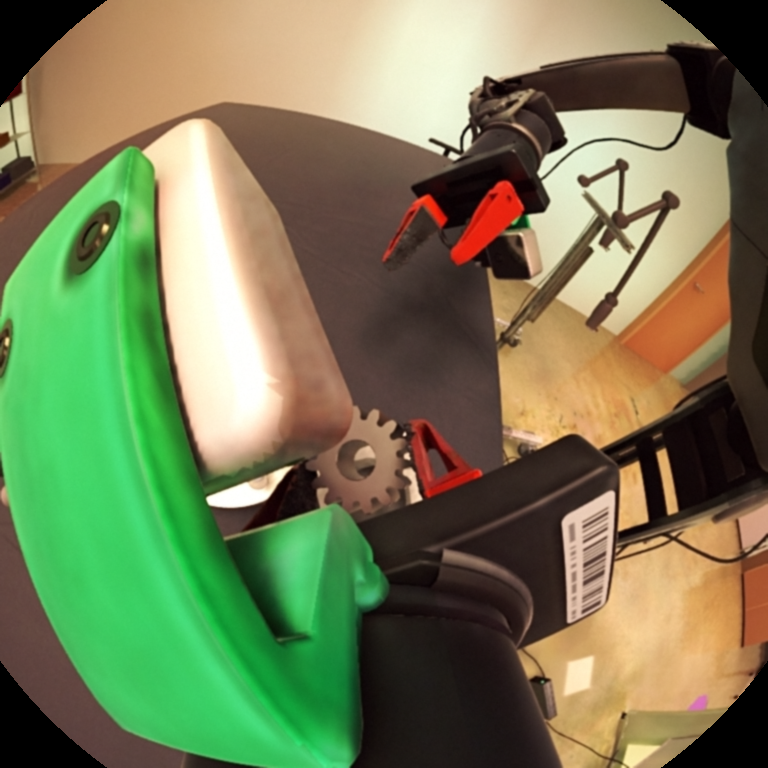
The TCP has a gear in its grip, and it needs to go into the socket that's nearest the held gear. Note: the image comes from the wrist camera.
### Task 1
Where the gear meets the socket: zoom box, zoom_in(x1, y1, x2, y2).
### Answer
zoom_in(290, 350, 500, 560)
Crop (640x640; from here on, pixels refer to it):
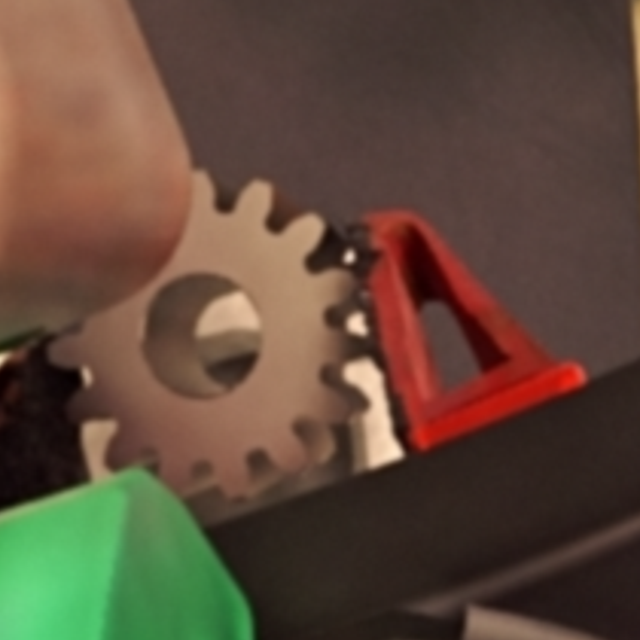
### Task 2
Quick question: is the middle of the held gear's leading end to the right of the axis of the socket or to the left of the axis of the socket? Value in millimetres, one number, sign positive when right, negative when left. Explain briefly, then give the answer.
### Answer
Leading end at (245, 341), socket at (238, 455)
Gap along the axis ≈ 43.0 mm
Pushed straight in, it lands at (300, 372)
Its miss has a component of 61.3 px right
Scale that way ≈ 5.15 px/mm
Offset = 61.3 / 5.15 = 11.9 mm
Answer: 11.9
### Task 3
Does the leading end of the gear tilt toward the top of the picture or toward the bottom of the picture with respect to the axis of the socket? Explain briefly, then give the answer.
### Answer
Leading end at (245, 341)
20 mm back along its center line: (210, 337)
If it were straight, that would be at (207, 319)
The difference has a component of 17.0 px toward the bottom of the picture
At about 7.56 px/mm, that's 17.0 / 7.56 = 2.2 mm
Its rear end leans asin(2.2 / 20) = 6° that way, so its leading end points toward the top of the picture
Answer: Up
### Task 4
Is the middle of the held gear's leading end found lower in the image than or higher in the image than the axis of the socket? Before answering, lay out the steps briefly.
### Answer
Leading end at (245, 341), socket at (238, 455)
Gap along the axis ≈ 43.0 mm
Pushed straight in, it lands at (300, 372)
Its miss has a component of 82.3 px toward the top of the picture
Scale that way ≈ 5.18 px/mm
Offset = 82.3 / 5.18 = 15.9 mm
Answer: Higher
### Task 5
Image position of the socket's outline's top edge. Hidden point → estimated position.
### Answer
(239, 342)
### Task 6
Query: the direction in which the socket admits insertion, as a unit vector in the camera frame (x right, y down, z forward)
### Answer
[0.20, 0.36, 0.91]
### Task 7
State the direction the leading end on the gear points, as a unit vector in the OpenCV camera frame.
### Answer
[0.18, 0.26, 0.95]
